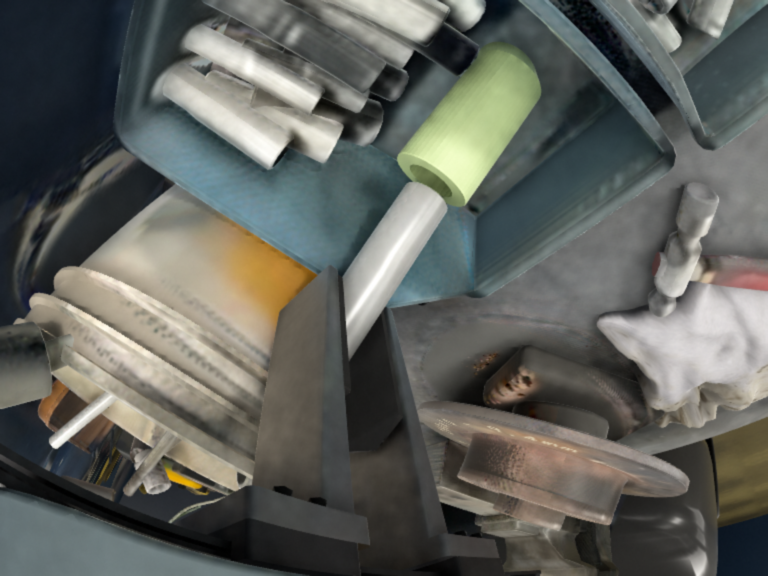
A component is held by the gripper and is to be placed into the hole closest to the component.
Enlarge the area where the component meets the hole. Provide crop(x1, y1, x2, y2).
crop(310, 110, 520, 320)
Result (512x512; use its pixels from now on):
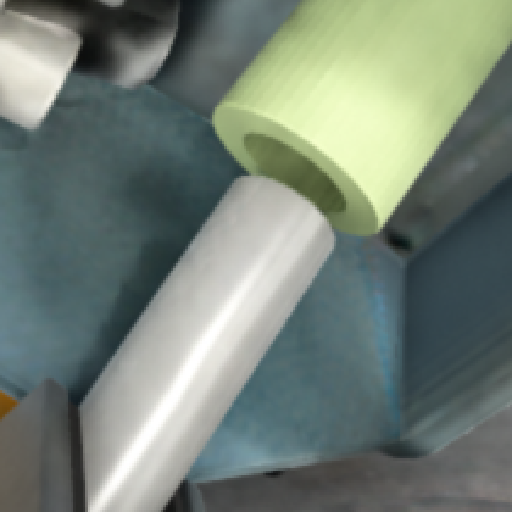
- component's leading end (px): (286, 209)
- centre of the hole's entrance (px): (294, 173)
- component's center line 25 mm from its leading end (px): (202, 335)
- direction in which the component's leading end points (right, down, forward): [0.54, -0.83, 0.13]
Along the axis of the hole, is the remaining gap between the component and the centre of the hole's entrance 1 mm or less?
no
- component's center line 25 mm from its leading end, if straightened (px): (195, 334)
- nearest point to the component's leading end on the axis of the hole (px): (275, 198)
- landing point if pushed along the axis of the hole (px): (305, 184)
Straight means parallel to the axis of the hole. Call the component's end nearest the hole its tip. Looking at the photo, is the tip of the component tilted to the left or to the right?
To the left.
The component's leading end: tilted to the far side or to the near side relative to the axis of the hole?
far side
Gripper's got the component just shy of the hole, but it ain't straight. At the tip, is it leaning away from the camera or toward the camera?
Away
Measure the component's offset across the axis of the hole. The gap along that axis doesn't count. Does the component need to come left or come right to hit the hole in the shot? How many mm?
Left, 2 mm
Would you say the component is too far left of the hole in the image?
No
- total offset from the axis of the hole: 3 mm
